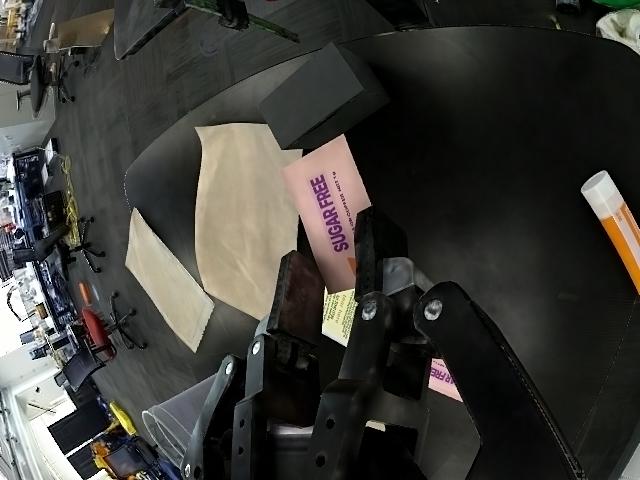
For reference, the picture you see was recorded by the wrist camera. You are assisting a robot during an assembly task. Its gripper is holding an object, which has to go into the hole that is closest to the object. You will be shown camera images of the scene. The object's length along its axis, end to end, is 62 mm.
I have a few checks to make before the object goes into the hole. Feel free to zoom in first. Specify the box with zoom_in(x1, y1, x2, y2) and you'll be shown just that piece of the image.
zoom_in(140, 0, 460, 320)
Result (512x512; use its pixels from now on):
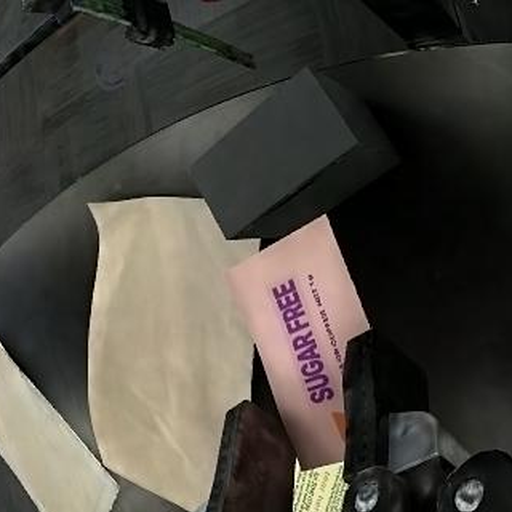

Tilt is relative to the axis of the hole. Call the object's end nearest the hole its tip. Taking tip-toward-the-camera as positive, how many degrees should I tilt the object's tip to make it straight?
2 degrees

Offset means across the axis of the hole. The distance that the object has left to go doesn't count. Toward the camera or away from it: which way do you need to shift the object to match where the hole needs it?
Away

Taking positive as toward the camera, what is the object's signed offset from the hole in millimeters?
+25.4 mm

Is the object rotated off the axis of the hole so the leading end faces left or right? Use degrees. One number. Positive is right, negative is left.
7

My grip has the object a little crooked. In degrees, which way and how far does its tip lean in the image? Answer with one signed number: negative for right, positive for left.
-7°

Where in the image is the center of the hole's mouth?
[294, 195]

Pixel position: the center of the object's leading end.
[272, 243]

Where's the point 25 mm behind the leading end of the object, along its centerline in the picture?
[306, 330]

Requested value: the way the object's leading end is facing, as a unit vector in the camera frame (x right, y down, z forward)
[-0.35, -0.94, 0.02]

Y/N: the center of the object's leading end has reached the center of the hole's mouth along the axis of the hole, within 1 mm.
No

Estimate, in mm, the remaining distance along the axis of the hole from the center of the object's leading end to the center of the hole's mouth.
17.1 mm

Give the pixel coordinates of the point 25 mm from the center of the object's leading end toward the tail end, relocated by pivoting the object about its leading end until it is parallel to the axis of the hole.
[317, 325]

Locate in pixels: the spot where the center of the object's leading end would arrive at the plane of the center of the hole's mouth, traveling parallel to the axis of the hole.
[243, 191]
